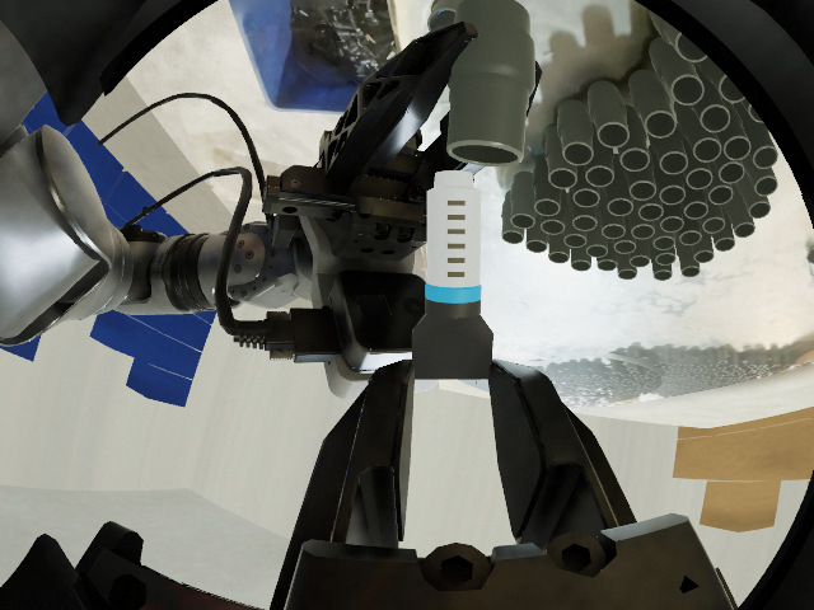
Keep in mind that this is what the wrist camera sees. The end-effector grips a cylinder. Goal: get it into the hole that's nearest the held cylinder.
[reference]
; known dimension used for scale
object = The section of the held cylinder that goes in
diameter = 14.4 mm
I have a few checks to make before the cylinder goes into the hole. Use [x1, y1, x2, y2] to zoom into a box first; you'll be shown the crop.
[300, 30, 620, 350]
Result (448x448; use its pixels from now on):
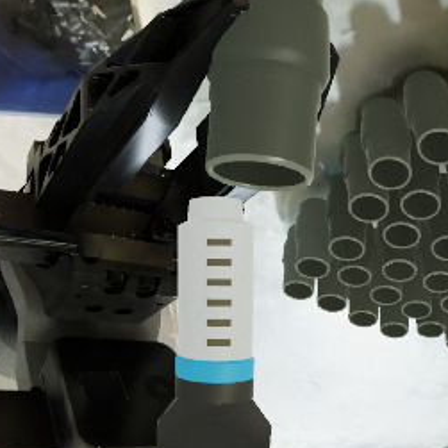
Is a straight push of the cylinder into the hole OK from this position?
Not yet. Tilt the cylinder's back end 6 deg left and 5 deg towards the camera, pivoting on its leading end. Shift the cylinder 8 mm right. Then slide it straight in.
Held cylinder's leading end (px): (215, 200)
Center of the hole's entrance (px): (258, 176)
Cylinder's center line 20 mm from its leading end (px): (216, 303)
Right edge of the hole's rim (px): (306, 183)
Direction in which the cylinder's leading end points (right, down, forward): [-0.01, -0.98, -0.22]
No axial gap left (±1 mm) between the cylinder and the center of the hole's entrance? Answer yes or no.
No
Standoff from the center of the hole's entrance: 6 mm
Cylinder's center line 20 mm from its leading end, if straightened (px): (205, 303)
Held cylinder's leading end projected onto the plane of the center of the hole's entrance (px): (218, 172)
